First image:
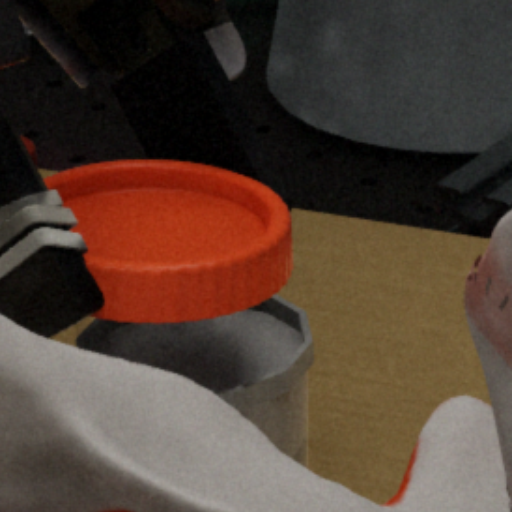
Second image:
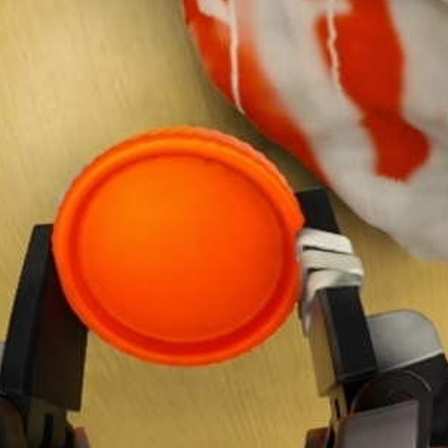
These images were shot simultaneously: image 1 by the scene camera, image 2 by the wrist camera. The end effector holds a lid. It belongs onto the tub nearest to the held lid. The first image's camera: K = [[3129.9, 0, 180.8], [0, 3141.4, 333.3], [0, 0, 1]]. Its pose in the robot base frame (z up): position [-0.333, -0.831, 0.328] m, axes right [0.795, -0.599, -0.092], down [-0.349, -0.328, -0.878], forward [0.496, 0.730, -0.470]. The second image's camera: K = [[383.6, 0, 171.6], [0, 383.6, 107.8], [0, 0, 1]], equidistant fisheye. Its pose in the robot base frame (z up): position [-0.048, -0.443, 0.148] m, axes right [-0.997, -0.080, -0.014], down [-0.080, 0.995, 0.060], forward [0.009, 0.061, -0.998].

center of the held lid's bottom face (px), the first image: (150, 263)
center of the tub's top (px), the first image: (193, 339)
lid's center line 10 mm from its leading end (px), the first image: (151, 212)
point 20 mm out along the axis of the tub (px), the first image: (183, 244)
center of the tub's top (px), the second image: (133, 232)
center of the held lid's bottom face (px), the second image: (181, 247)
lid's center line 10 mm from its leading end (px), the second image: (175, 266)
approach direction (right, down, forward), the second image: [0.01, -0.06, 1.00]
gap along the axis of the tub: 23.4 mm
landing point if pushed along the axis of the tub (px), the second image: (180, 211)
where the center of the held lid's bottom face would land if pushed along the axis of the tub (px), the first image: (162, 375)

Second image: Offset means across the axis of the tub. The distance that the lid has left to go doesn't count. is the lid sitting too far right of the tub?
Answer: yes

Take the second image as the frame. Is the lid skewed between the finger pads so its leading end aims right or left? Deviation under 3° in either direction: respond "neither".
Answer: neither

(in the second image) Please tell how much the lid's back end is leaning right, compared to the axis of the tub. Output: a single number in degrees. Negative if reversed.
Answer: -7

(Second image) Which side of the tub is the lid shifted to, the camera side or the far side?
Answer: The camera side, 8.0 mm.

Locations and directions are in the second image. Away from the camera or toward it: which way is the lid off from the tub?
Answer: toward

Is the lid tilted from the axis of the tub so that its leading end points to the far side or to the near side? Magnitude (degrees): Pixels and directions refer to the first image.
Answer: 2° to the near side

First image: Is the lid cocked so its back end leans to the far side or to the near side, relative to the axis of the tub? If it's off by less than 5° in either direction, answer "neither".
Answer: neither
